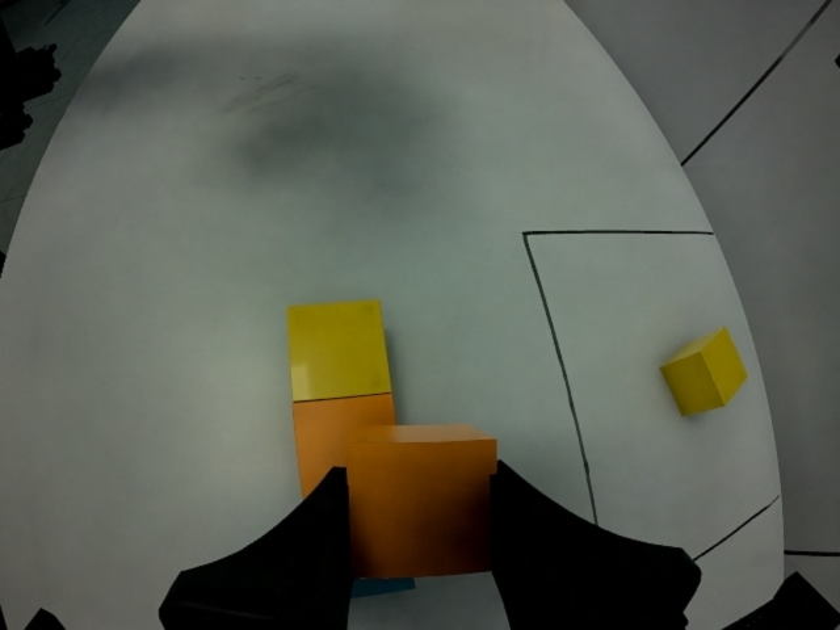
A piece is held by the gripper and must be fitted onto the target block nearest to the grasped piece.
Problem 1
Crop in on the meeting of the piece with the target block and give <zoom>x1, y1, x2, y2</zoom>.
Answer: <zoom>250, 250, 630, 630</zoom>
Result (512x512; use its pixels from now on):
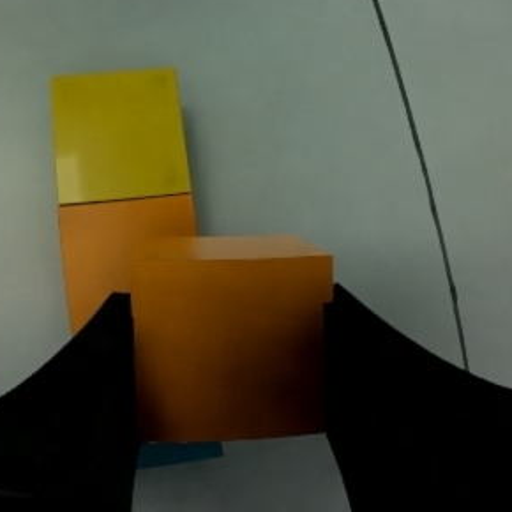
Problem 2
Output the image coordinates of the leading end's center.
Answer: [220, 308]
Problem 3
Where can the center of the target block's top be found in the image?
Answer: [133, 268]
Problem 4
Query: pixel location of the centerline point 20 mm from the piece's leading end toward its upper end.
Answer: [226, 328]
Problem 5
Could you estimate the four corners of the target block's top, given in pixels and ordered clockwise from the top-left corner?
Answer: [56, 205], [192, 192], [213, 328], [72, 345]
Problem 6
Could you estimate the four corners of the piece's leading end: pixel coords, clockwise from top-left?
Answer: [144, 236], [293, 234], [292, 371], [148, 376]
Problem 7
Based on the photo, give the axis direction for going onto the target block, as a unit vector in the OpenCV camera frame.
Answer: [-0.19, 0.35, 0.92]
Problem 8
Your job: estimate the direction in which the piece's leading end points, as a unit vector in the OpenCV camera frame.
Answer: [-0.08, 0.17, 0.98]
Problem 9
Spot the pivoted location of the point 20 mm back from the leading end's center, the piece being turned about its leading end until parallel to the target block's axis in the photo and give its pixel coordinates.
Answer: [235, 312]
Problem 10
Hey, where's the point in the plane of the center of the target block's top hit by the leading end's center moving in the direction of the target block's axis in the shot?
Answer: [214, 306]
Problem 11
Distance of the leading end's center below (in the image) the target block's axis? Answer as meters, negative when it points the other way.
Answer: 0.0105
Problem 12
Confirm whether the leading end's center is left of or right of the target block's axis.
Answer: right
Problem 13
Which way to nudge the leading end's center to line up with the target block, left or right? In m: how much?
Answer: 0.0235 m left
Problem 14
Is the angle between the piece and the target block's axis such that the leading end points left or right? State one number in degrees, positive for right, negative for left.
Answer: 6
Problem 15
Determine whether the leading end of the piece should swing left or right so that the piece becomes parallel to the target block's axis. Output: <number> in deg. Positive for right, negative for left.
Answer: -6
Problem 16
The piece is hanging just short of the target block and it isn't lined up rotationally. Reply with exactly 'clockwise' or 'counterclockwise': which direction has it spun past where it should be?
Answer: clockwise
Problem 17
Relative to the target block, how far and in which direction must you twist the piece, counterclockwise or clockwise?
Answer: Twist it 7° counterclockwise.
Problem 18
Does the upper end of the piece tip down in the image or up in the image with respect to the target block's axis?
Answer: down
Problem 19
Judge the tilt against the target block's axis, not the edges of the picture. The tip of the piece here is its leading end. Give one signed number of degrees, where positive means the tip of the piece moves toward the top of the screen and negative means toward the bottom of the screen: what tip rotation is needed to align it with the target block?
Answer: -11
